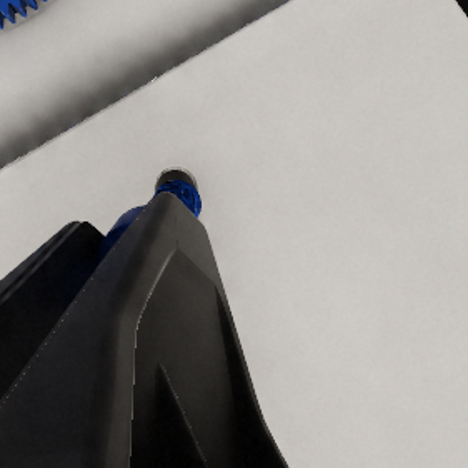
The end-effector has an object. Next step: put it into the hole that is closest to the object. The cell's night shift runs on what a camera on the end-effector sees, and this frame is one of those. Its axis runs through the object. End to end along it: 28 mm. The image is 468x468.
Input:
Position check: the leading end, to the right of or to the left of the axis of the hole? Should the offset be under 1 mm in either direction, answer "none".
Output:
none
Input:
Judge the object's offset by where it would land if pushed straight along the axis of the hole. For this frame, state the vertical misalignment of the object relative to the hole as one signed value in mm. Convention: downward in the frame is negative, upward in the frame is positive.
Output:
-3.3 mm
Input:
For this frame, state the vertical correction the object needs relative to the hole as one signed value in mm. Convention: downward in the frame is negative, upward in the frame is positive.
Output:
+3.3 mm
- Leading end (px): x=178, y=202
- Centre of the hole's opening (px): x=176, y=188
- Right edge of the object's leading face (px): x=202, y=204
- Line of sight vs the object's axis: 22 degrees
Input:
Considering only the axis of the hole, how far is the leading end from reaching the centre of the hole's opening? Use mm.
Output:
Can't tell exactly when looking along the axis: roughly 30 to 49 mm. A side view would settle it.
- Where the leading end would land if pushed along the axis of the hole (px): x=175, y=204
